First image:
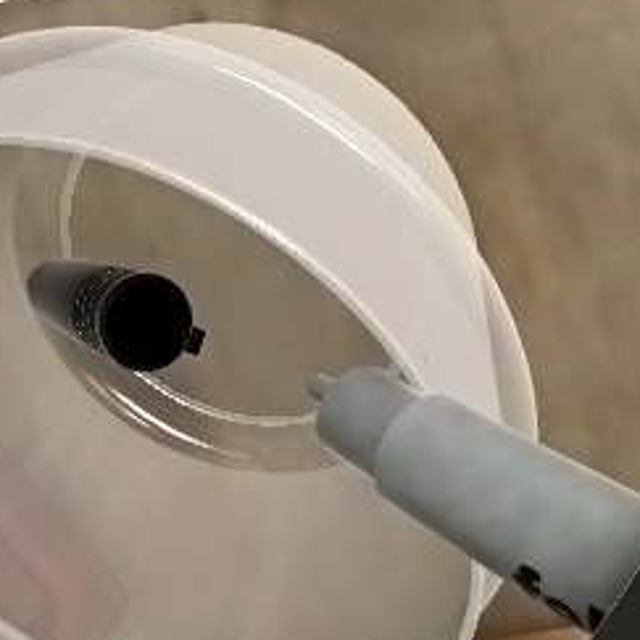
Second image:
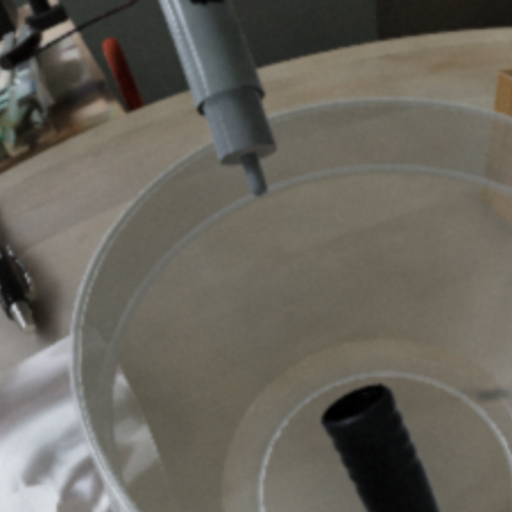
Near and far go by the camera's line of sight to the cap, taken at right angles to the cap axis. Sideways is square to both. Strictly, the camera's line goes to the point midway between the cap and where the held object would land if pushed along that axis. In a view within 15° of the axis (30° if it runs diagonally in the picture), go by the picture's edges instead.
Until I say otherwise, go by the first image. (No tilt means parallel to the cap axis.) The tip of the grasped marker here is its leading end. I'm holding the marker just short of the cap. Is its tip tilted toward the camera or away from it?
Toward the camera.
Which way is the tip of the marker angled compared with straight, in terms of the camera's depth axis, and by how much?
Toward the camera, 12.1°
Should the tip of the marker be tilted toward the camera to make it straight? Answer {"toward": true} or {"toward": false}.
{"toward": false}
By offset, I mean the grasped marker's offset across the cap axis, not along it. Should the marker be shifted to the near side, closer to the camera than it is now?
Yes
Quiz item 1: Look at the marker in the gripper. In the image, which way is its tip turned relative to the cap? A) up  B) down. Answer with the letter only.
A
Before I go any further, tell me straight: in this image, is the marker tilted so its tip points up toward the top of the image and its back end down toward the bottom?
Yes
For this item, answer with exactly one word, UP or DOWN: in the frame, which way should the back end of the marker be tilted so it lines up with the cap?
UP
